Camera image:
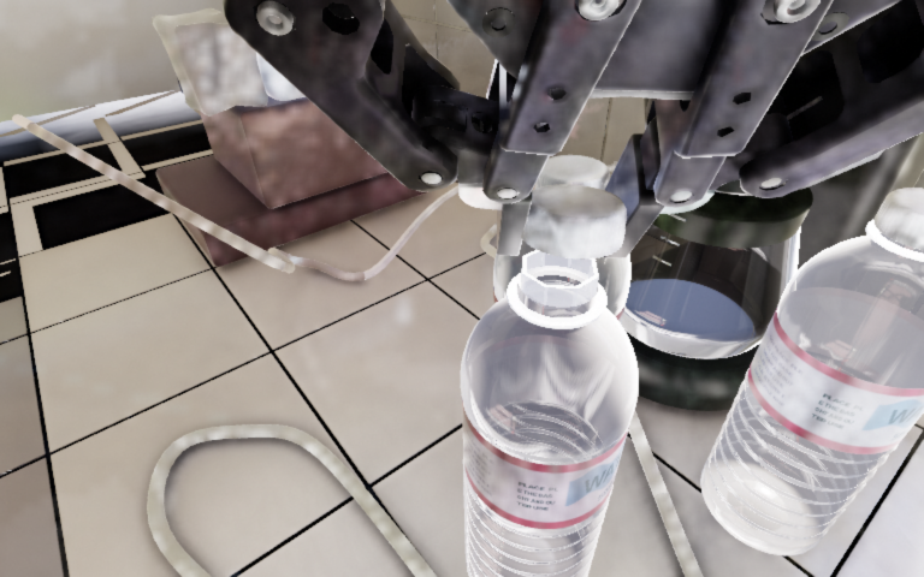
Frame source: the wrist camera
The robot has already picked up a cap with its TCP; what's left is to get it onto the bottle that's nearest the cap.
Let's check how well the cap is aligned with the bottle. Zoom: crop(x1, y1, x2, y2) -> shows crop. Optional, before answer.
crop(480, 160, 670, 350)
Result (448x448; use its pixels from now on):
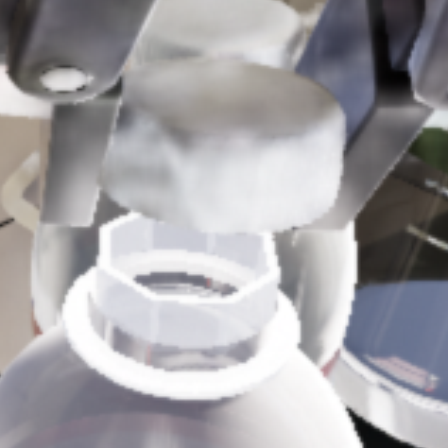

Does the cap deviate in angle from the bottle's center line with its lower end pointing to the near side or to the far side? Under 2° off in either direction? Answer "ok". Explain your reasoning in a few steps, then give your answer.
If it were straight, the cap would be seen about 59° from end-on
It's seen about 66° from end-on
Its top leans 66 - 59 = 7° to the far side, so its lower end points to the near side
Answer: Near side
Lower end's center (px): [212, 180]
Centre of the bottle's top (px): [187, 250]
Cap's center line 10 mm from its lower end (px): [223, 105]
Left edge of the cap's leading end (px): [93, 167]
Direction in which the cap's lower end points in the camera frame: [-0.02, 0.86, 0.51]
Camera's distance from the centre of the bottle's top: 15.9 cm
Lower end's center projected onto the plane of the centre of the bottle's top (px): [203, 251]
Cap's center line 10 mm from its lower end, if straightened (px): [221, 109]
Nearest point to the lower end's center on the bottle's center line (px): [195, 179]
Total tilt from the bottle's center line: 7°
